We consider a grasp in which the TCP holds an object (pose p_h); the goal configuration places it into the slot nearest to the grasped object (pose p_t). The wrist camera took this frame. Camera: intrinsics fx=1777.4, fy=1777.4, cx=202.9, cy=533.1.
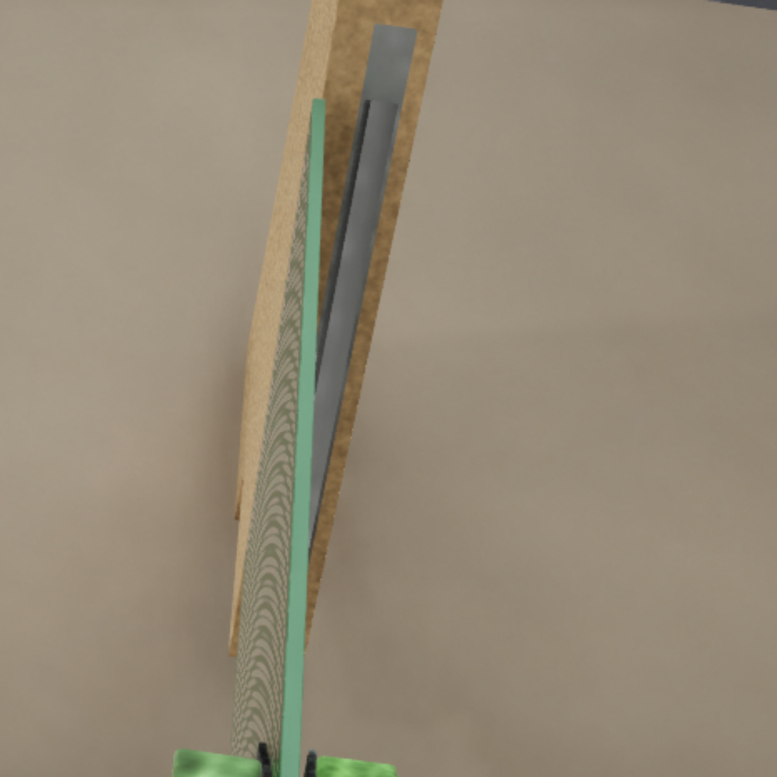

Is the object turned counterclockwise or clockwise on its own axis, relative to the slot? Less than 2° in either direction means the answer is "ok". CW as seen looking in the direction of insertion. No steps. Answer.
ok
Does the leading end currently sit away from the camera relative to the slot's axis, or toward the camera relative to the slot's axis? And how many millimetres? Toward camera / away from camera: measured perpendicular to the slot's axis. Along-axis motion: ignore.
Toward, 2.5 mm
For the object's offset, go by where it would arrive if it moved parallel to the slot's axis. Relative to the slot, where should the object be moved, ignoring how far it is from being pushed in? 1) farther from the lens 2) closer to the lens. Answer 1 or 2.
1
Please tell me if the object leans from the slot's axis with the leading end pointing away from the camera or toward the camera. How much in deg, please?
Toward, 1°
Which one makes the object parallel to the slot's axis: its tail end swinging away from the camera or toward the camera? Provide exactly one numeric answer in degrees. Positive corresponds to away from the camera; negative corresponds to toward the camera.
-1
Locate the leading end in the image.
(280, 356)
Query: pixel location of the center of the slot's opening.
(330, 367)
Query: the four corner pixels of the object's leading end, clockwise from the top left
(312, 97), (325, 99), (254, 563), (244, 562)
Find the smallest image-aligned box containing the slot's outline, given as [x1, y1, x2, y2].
[275, 99, 398, 580]
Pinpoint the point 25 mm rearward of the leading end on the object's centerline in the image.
(272, 478)
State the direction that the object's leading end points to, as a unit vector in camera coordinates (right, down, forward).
[0.07, -0.69, 0.72]
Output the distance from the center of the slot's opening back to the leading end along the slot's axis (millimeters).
1.4 mm
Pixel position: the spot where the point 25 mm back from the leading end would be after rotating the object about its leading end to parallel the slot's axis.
(272, 476)
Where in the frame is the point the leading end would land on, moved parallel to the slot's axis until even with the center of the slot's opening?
(280, 350)
